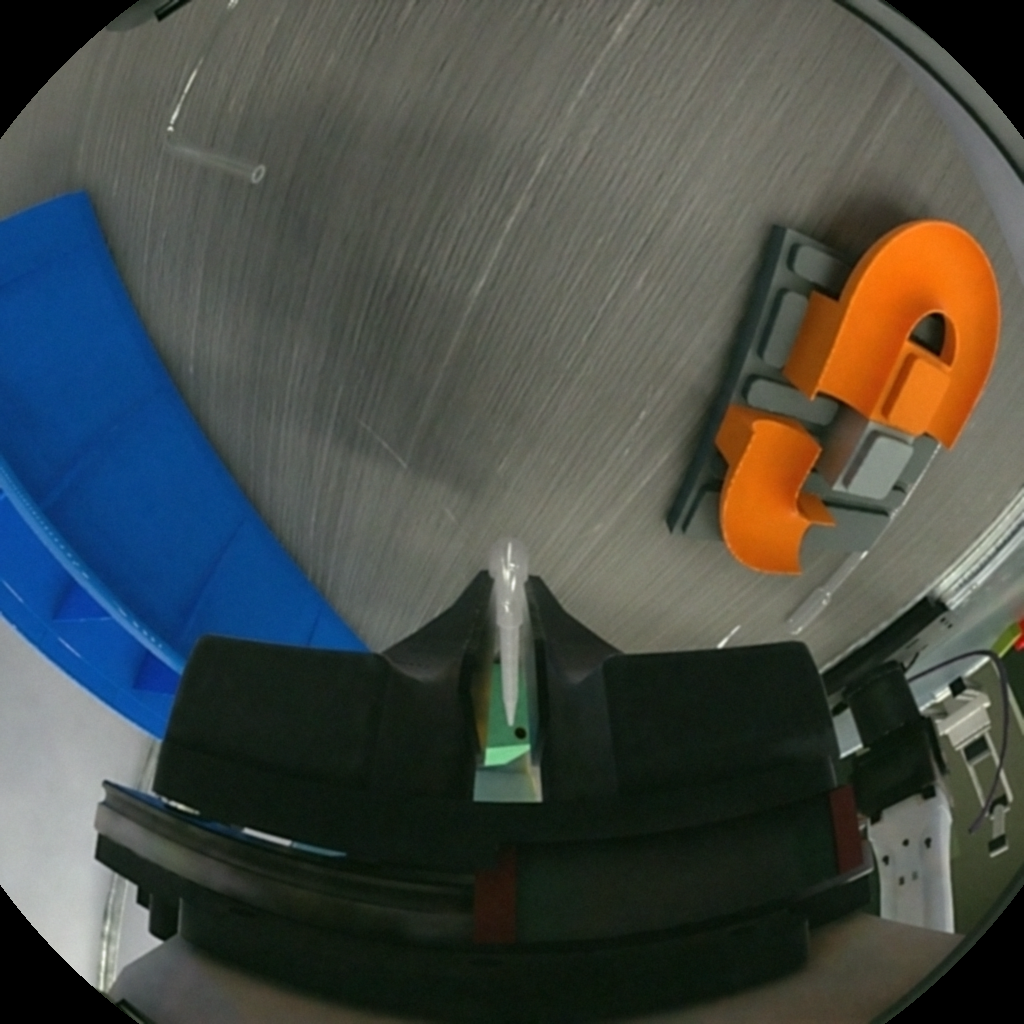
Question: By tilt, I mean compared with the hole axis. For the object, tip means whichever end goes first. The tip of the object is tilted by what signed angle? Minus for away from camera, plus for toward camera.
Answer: -19.5°
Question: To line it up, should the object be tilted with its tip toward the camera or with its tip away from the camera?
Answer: Tilt it 19.5° with its tip toward the camera.
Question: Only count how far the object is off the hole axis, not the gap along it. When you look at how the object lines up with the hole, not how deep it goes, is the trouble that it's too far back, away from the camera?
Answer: No
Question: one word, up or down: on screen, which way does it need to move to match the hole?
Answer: down
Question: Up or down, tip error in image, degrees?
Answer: Down 14.6°
